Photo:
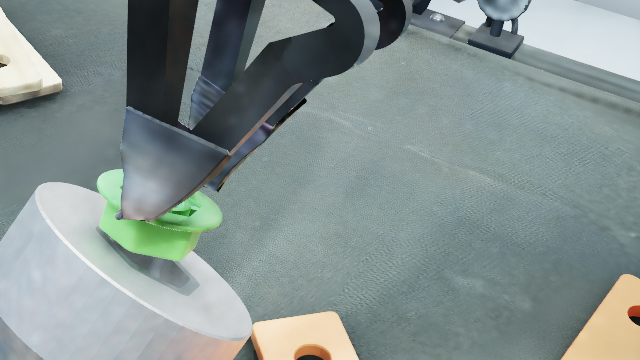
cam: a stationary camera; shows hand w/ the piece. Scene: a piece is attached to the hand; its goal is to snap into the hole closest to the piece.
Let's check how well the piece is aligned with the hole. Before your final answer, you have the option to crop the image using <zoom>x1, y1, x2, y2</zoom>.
<zoom>20, 150, 230, 360</zoom>
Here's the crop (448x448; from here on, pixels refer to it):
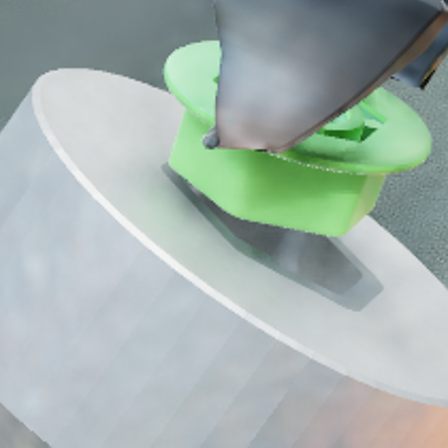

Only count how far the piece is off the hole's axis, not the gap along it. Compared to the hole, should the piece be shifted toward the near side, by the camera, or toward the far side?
Toward the far side, 5.4 mm.

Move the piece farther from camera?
Yes

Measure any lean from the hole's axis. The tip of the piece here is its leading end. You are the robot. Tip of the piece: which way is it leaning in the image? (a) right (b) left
a

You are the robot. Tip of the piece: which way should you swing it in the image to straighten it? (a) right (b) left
b

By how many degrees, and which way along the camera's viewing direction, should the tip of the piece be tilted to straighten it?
8° toward the camera

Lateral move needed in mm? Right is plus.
3.4 mm

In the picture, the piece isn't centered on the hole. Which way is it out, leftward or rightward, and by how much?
Leftward, 3.4 mm

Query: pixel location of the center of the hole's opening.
(275, 228)

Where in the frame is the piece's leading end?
(272, 186)

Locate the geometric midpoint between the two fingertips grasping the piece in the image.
(291, 124)

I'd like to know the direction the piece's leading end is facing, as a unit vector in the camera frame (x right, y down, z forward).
[-0.35, 0.90, 0.27]

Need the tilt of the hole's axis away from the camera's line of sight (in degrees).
74°

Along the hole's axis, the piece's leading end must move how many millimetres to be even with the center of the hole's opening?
5.9 mm

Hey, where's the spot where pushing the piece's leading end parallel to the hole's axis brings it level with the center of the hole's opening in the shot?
(246, 223)

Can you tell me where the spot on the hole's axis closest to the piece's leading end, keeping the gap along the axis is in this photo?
(301, 192)
